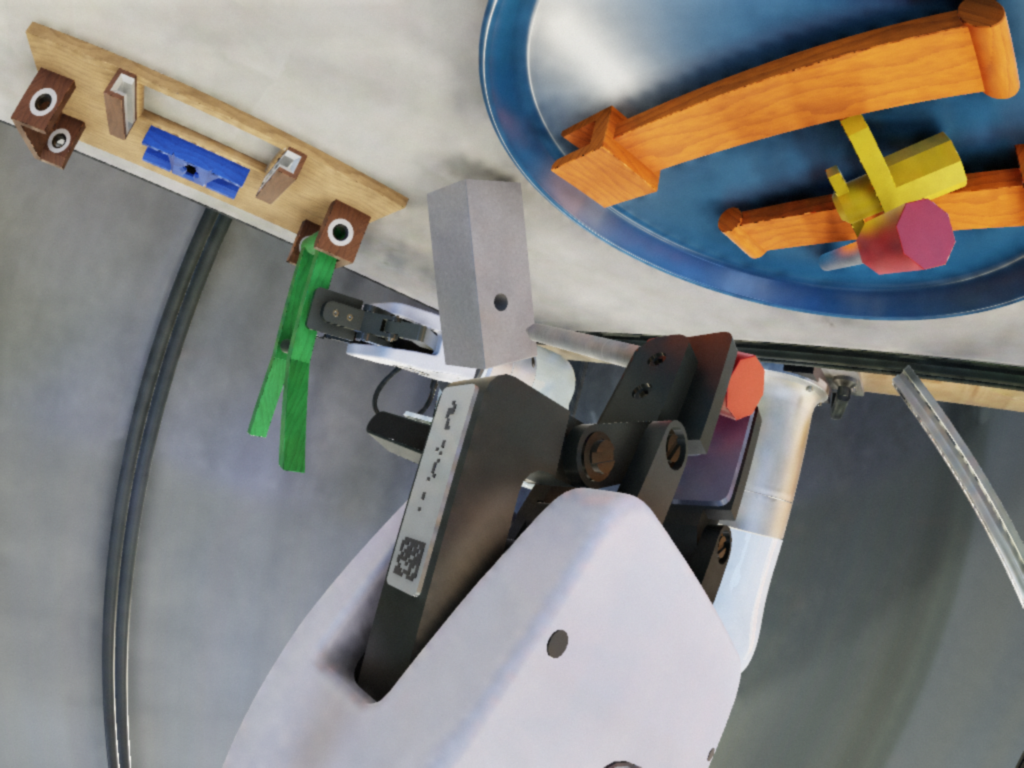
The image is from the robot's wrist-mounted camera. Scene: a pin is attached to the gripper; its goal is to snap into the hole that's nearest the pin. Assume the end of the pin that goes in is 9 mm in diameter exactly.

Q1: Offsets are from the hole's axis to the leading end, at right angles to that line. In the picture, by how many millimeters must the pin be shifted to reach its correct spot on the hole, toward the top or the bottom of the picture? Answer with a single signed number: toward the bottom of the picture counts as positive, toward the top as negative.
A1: -15 mm
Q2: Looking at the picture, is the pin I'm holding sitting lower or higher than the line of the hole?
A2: lower
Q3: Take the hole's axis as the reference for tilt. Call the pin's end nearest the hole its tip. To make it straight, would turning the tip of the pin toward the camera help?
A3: Yes
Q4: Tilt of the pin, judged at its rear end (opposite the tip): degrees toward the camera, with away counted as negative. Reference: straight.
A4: 16°
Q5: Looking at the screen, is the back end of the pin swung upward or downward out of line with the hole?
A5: downward
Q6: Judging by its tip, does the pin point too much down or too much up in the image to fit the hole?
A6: up
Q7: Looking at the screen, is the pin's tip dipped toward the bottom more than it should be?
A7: No
